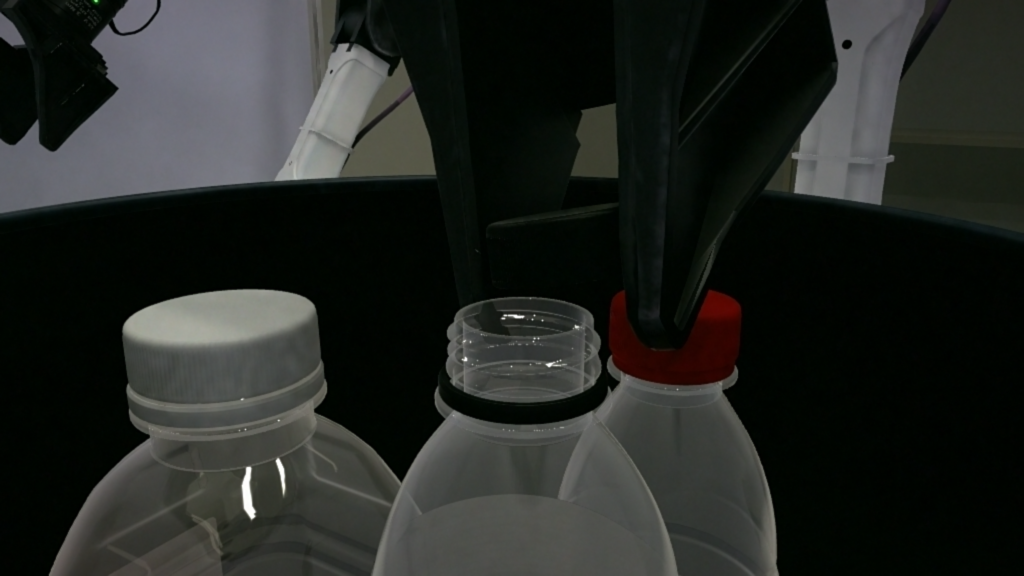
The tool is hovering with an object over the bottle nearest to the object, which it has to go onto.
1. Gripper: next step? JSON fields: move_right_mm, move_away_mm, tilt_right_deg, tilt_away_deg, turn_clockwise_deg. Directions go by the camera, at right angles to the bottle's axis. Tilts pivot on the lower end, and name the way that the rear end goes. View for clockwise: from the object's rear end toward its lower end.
{"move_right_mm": -8.7, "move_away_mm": -10.4, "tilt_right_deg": 9, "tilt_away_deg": -7, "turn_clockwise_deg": 0}
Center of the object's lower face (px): (571, 273)
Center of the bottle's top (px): (523, 315)
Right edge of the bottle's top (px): (594, 316)
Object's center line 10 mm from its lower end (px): (564, 220)
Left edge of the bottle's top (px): (453, 314)
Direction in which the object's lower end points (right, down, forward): [0.15, 0.98, 0.13]
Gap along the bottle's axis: 5 mm
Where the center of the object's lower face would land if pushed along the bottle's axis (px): (571, 299)
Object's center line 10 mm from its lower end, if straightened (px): (573, 221)
